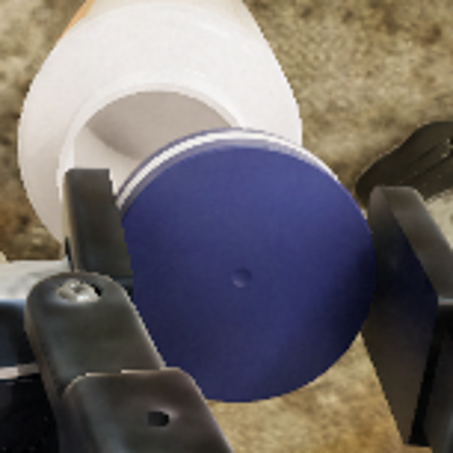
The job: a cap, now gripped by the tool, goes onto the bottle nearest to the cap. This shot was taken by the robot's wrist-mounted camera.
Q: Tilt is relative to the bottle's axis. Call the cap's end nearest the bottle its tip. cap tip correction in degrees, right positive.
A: 6.2
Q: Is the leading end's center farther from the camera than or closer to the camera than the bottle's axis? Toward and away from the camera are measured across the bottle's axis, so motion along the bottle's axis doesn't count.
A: Farther
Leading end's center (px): [227, 254]
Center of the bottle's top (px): [156, 180]
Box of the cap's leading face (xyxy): [99, 126, 357, 375]
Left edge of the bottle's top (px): [56, 186]
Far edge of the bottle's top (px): [162, 275]
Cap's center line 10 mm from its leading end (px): [237, 271]
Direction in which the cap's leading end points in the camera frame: [0.02, -0.21, 0.98]
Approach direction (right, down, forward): [0.12, -0.28, 0.95]
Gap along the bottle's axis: 4.9 mm
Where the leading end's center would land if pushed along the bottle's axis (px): [226, 244]
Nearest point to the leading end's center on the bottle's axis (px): [155, 189]
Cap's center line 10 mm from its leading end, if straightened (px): [230, 276]
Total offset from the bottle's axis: 15.3 mm
